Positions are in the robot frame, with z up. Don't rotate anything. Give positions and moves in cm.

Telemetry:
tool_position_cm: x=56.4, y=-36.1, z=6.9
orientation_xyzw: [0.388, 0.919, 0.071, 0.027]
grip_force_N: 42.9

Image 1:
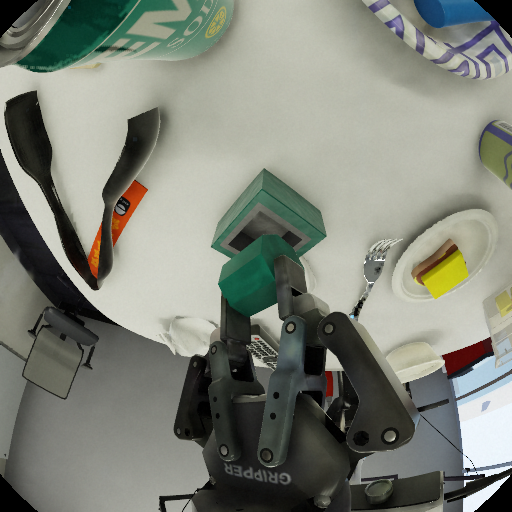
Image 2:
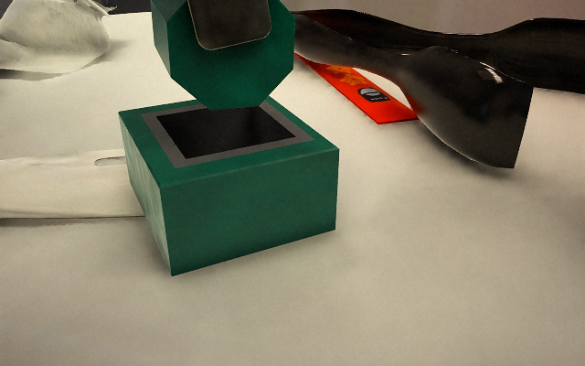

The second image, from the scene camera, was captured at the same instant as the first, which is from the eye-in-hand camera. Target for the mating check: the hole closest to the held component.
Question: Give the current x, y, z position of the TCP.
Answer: x=56.4, y=-36.1, z=6.9
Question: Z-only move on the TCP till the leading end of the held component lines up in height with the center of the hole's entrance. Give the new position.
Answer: x=56.4, y=-36.1, z=5.4
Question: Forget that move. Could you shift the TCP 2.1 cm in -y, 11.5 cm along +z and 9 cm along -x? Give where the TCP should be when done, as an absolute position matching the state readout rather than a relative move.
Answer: x=47.4, y=-38.2, z=18.4
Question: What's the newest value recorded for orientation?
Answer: [0.388, 0.919, 0.071, 0.027]
